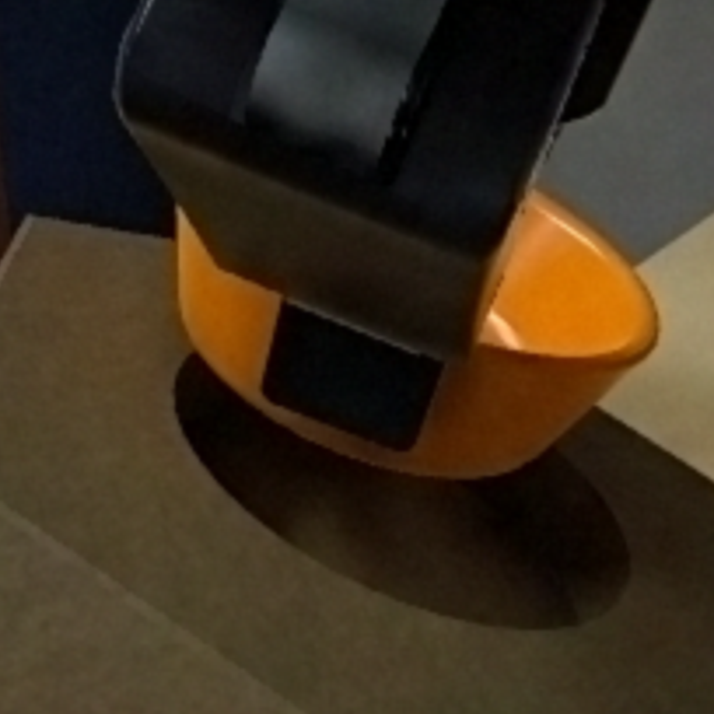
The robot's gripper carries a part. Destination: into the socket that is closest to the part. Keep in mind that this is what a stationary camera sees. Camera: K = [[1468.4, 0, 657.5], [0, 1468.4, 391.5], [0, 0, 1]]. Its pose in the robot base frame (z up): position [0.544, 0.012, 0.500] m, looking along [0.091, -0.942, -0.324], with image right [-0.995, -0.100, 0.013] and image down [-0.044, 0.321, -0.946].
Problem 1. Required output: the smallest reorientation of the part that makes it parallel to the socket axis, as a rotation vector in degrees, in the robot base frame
[3, -2, 2]
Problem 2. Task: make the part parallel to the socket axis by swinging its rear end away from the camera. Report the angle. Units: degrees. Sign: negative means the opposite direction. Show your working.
If it were straight, the part would be seen about 66° from end-on
It's seen about 63° from end-on
Its rear end leans 66 - 63 = 3° toward the camera, so its leading end points away from the camera
=> 3
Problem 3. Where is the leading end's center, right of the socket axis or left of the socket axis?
Left
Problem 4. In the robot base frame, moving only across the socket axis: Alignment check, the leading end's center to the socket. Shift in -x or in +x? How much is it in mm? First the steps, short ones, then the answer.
Move right ≈ 13.1 mm, along [-0.88, -0.09, -0.46]
Move away from the camera ≈ -17.8 mm, along [0.08, -1.00, 0.04]
x: 13.1 × -0.88 + -17.8 × 0.08 = -13.0 mm
=> -x, 13.0 mm
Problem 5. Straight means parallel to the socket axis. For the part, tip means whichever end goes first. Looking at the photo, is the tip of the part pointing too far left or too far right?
It's pointing too far right.
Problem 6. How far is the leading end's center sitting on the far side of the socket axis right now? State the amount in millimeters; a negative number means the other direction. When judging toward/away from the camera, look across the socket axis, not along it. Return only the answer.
17.8
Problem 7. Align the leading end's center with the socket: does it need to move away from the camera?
No
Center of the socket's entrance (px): (414, 467)
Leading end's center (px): (368, 369)
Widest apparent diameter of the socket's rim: 498 px
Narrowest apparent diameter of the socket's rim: 222 px
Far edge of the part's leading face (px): (406, 302)
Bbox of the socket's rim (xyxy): [174, 330, 629, 629]
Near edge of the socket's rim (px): (363, 585)
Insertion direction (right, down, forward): [-0.47, 0.82, 0.33]
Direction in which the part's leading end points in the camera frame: [-0.44, 0.81, 0.38]
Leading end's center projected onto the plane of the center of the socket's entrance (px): (360, 385)
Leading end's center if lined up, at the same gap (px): (423, 450)
